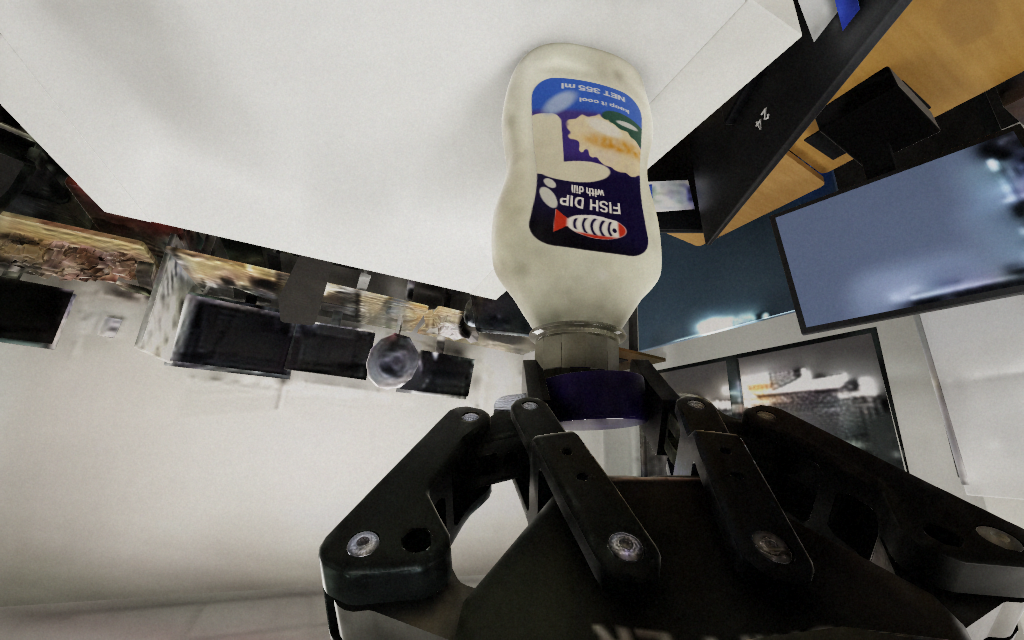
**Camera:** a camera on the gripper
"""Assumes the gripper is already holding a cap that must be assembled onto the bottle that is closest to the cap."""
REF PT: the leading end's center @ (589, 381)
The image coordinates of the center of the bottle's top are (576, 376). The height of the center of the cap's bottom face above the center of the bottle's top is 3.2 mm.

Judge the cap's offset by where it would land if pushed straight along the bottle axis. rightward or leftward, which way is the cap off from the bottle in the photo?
rightward

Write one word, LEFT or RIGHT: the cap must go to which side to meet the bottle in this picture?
LEFT

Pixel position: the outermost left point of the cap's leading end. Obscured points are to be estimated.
(538, 383)

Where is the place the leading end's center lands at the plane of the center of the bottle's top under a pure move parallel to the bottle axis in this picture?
(590, 373)

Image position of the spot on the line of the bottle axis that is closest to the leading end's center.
(576, 383)

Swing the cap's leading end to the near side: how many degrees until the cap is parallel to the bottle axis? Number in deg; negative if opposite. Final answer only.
1

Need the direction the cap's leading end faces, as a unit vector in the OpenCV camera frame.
[-0.01, -0.93, 0.36]

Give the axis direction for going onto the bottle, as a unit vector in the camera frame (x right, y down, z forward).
[0.07, -0.94, 0.33]

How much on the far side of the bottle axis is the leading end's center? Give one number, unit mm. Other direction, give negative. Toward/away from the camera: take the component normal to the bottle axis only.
-6.1

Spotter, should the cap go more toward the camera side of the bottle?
No

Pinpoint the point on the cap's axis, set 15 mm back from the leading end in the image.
(593, 420)

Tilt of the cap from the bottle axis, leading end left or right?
left

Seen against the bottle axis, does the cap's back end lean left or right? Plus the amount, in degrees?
right, 5°
